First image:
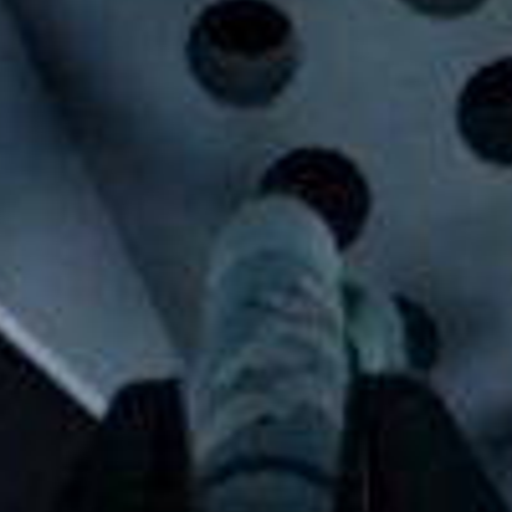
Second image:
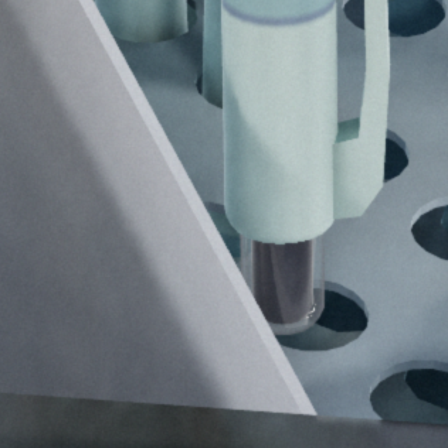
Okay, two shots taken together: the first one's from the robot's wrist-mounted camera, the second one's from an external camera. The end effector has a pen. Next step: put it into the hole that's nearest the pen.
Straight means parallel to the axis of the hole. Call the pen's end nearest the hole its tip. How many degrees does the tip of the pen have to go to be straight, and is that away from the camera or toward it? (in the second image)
8°, away from the camera
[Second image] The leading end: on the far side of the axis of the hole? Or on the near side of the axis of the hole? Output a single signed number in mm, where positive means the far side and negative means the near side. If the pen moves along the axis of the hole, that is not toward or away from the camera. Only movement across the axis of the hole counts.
-3.3
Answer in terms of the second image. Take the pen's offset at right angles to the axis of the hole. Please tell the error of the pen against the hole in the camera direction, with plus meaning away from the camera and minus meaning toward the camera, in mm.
-3.3 mm
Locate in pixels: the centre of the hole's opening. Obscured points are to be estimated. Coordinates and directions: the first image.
[314, 202]
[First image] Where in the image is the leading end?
[276, 230]
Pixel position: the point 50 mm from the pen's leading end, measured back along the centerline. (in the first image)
[271, 363]
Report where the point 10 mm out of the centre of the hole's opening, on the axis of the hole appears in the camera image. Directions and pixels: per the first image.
[314, 235]
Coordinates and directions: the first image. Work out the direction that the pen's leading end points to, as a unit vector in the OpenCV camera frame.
[0.01, 0.00, 1.00]
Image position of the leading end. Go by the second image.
[283, 319]
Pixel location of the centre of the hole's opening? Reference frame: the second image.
[311, 315]
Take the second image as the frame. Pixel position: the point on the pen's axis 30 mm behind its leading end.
[279, 60]
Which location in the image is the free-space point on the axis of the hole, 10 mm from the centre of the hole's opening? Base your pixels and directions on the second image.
[313, 240]
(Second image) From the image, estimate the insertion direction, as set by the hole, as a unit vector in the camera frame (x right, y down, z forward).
[-0.03, 0.80, 0.60]
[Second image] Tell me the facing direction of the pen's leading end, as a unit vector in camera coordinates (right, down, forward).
[0.00, 0.88, 0.48]
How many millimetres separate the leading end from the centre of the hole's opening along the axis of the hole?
2.2 mm
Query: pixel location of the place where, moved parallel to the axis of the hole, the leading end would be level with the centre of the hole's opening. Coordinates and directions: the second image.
[282, 335]
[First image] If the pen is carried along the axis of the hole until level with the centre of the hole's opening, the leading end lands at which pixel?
[276, 222]
